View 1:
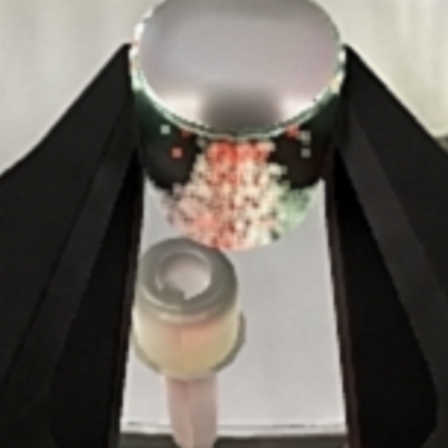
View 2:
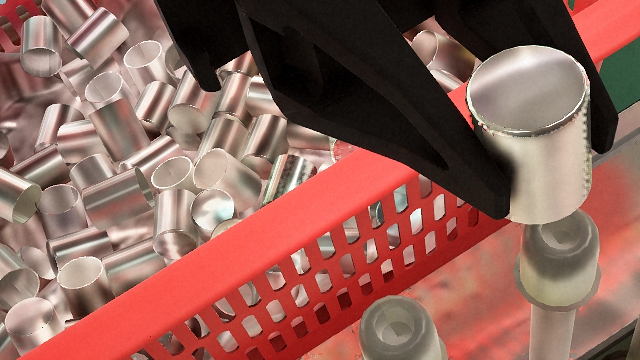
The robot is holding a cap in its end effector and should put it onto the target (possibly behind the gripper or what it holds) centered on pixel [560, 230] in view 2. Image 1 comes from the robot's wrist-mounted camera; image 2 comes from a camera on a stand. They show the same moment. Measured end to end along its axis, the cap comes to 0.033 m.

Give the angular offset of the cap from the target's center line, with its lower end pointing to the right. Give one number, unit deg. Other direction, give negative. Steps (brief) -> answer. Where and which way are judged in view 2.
Lower end at (535, 179)
30 mm back along its center line: (526, 93)
If it were straight, that would be at (536, 104)
The difference has a component of 10.4 px to the left
At about 4.92 px/mm, that's 10.4 / 4.92 = 2.1 mm
Its top leans asin(2.1 / 30) = 4° that way, so its lower end points to the right
So: 4
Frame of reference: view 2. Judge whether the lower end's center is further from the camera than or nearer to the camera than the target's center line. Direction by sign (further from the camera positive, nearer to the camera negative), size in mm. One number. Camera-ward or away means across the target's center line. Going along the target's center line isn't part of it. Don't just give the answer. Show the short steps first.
View 2: lower end at (535, 179), target at (560, 230)
View 1: lower end at (233, 173), target at (182, 274)
Let g be the gap along the axis, d the offset away from view 2's camera, and s the offset to the right in view 2
s ≈ -6.6 mm
In view 2 it looks 11.5 mm out along the axis: 0.47 g + 0.88 d + 0.02 s = 11.5
In view 1 it looks 15.1 mm out along the axis: 0.46 g - 0.63 d + 0.63 s = 15.1
Solving: g = 34.6 mm, d = -5.3 mm
So: -5.3
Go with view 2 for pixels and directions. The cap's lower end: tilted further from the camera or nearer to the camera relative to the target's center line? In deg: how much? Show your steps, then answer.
Lower end at (535, 179)
30 mm back along its center line: (526, 93)
If it were straight, that would be at (536, 104)
The difference has a component of 11.3 px further from the camera
At about 3.93 px/mm, that's 11.3 / 3.93 = 2.9 mm
Its top leans asin(2.9 / 30) = 6° that way, so its lower end points nearer to the camera
So: nearer, 6°
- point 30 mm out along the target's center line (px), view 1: (177, 188)
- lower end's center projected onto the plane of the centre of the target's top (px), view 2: (534, 247)
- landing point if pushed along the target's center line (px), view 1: (229, 275)
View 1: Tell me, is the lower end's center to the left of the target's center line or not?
no
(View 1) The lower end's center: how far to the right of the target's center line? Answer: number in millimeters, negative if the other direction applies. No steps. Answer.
8.5
